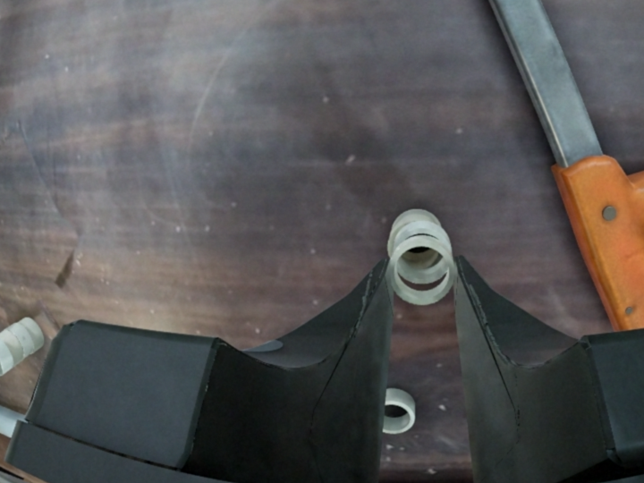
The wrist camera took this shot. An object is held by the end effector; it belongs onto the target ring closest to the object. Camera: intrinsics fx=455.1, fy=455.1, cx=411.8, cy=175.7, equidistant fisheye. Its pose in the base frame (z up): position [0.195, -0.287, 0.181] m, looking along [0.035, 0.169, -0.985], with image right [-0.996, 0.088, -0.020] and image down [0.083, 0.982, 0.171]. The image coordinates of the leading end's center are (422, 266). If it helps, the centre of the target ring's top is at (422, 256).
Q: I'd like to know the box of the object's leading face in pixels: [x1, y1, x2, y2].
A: [390, 235, 453, 296]
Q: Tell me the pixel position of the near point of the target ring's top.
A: (422, 227)
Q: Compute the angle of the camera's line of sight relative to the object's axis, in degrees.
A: 12°
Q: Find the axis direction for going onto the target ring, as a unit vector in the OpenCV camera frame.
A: [0.02, -0.17, 0.99]
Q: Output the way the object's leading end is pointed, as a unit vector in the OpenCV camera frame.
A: [0.04, -0.02, 1.00]
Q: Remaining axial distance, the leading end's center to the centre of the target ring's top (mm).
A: 8 mm
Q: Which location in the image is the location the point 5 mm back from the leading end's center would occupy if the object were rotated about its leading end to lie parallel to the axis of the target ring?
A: (422, 272)
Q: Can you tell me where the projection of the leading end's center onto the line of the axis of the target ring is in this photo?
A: (422, 265)
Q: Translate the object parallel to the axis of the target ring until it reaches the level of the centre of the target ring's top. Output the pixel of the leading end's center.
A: (422, 257)
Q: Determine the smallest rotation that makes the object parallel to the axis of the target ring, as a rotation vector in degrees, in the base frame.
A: [-9, -1, 0]
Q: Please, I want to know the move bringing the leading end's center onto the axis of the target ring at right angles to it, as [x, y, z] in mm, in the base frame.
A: [0.0, -0.5, 0.0]
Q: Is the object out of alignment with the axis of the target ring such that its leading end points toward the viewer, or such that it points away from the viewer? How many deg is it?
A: away, 9°
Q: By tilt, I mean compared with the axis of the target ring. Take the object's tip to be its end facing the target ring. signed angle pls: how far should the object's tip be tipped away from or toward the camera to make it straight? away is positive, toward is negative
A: -9°
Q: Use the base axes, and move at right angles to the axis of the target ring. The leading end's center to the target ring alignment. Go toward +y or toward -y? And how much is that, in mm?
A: -y, 1 mm
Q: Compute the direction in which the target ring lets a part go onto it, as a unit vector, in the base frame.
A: [0.00, 0.00, -1.00]
